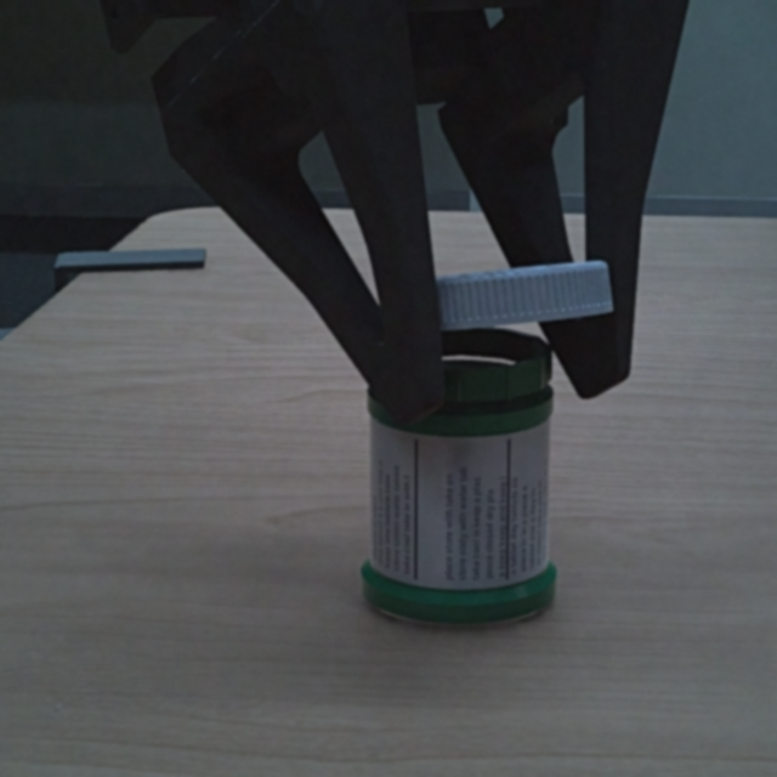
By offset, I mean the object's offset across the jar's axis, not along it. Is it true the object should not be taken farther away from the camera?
No

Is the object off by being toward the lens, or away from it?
Toward the lens, 10 mm.

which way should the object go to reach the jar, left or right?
left

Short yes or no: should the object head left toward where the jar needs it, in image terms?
Yes

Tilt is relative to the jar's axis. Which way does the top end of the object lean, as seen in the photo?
Left

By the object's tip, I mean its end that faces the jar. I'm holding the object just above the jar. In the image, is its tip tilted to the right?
Yes

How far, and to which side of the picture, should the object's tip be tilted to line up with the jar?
6° to the left

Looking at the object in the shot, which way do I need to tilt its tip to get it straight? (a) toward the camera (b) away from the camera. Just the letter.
b
